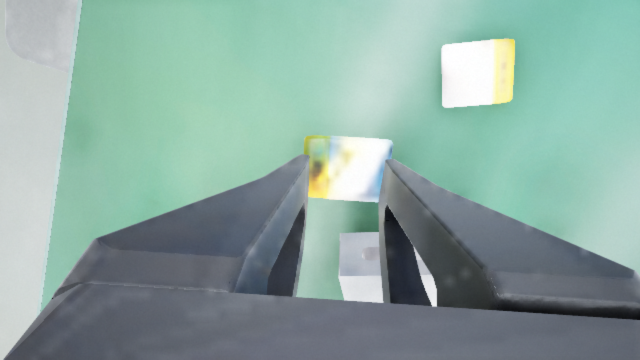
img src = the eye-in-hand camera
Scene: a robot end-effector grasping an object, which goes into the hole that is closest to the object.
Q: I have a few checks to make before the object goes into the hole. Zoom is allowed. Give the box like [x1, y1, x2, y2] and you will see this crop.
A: [190, 60, 470, 340]
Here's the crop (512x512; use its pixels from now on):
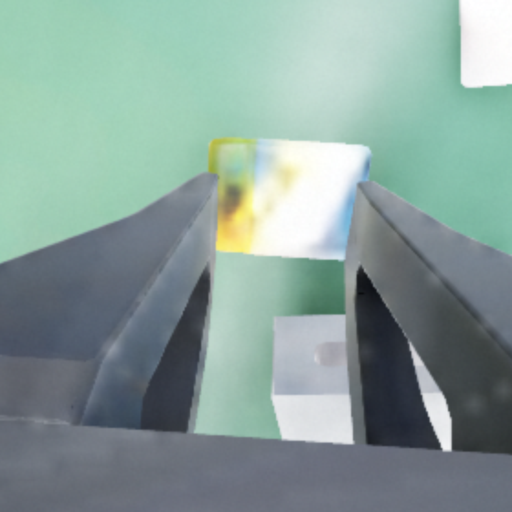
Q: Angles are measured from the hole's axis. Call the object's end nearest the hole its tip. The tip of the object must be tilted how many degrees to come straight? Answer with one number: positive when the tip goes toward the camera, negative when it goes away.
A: -11.3°
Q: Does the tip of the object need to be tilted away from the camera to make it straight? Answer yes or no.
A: yes
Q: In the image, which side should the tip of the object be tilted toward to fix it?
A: Right
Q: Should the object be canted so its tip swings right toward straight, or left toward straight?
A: Right
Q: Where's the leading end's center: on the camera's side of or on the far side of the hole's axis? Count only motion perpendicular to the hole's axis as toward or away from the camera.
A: Far side
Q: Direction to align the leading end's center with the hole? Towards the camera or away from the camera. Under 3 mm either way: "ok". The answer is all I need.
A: ok
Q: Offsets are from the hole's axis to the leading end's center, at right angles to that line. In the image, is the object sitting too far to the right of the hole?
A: No
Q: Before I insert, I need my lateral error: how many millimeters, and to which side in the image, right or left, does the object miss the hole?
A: 15.9 mm, left
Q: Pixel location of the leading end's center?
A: (279, 253)
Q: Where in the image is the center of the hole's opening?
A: (380, 352)
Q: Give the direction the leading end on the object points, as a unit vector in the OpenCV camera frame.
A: [-0.03, 0.75, 0.66]
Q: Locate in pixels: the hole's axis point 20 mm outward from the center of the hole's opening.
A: (380, 298)
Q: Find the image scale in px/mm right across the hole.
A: 5.3
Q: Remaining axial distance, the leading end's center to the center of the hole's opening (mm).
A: 33.7 mm
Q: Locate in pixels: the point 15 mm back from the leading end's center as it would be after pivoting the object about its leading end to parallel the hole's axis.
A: (269, 195)
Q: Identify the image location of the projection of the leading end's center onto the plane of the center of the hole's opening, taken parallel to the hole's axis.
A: (298, 351)
